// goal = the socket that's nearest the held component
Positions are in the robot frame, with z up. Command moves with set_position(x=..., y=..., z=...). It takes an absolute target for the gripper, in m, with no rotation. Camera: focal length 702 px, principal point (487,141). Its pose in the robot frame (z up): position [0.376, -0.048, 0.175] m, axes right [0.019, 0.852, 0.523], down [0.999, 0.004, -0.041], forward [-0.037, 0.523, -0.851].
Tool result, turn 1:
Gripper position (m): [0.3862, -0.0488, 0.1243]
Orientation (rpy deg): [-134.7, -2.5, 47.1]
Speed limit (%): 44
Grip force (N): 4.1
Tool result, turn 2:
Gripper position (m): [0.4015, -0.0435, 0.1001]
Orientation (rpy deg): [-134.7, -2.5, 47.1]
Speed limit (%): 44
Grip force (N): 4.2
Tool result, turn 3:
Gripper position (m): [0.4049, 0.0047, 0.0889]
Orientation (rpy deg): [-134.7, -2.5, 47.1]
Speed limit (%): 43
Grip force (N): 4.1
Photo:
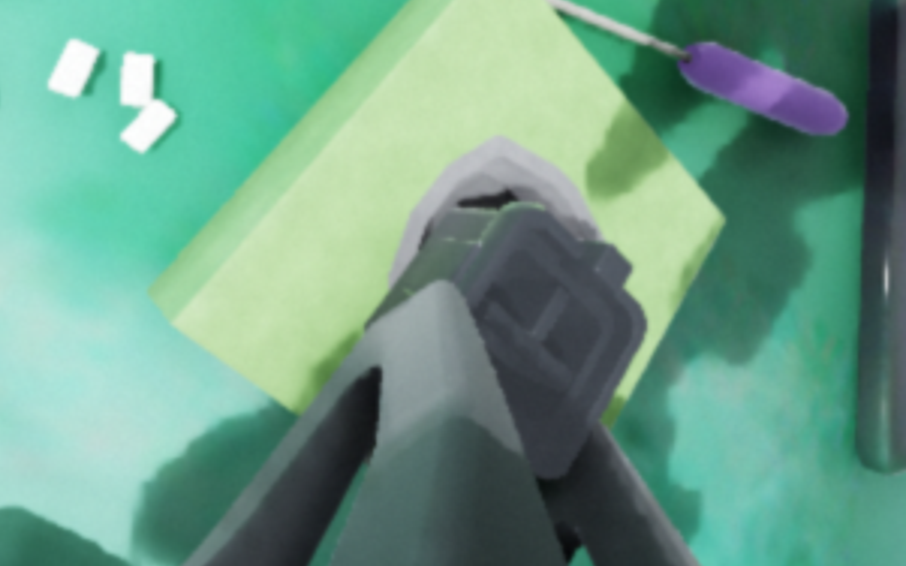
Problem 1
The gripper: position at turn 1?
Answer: [0.3862, -0.0488, 0.1243]
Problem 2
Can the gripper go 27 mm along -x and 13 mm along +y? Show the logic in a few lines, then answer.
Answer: Now at [0.4049, 0.0047, 0.0889]
Move by [-0.0270, 0.0130, 0.0000]
x: 0.4049 - 0.0270 = 0.3779
y: 0.0047 + 0.0130 = 0.0177
z: 0.0889 + 0.0000 = 0.0889
=> set_position(x=0.3779, y=0.0177, z=0.0889)
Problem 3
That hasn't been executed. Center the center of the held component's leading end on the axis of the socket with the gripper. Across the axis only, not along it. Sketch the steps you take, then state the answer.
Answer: Now at [0.4049, 0.0047, 0.0889]
Move by [-0.0068, 0.0109, 0.0000]
x: 0.4049 - 0.0068 = 0.3981
y: 0.0047 + 0.0109 = 0.0156
z: 0.0889 + 0.0000 = 0.0889
=> set_position(x=0.3981, y=0.0156, z=0.0889)
